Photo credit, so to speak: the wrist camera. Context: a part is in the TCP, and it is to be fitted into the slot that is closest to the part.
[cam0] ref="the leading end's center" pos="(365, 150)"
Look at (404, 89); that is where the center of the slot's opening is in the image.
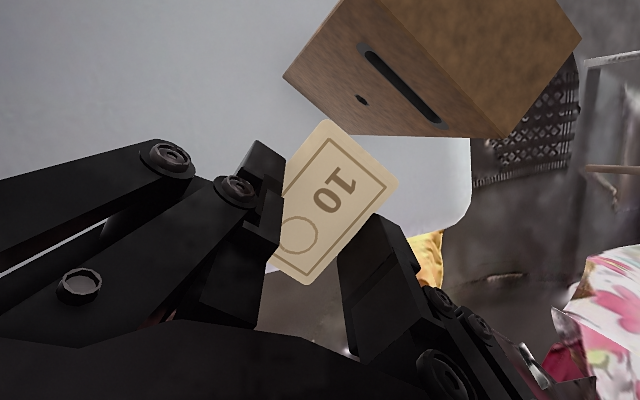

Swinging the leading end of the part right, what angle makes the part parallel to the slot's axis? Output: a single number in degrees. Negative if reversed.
-4
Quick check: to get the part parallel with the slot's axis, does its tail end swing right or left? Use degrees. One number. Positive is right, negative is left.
4
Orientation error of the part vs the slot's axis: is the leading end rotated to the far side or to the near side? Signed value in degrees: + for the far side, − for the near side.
-8
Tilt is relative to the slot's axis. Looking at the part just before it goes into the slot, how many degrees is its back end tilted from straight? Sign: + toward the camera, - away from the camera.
-8°
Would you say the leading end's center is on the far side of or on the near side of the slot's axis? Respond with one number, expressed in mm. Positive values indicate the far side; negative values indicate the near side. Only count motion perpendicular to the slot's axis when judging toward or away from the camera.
-2.2
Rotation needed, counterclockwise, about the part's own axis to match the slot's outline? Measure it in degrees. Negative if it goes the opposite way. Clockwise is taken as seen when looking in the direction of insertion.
2
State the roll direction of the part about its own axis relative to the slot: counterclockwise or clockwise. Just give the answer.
clockwise
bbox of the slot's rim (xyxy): [365, 51, 441, 123]
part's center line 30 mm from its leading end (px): (288, 239)
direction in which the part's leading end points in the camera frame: [0.64, -0.75, -0.16]
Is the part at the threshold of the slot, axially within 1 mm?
no
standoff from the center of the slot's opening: 18.5 mm
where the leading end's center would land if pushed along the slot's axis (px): (411, 89)
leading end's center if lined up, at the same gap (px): (359, 148)
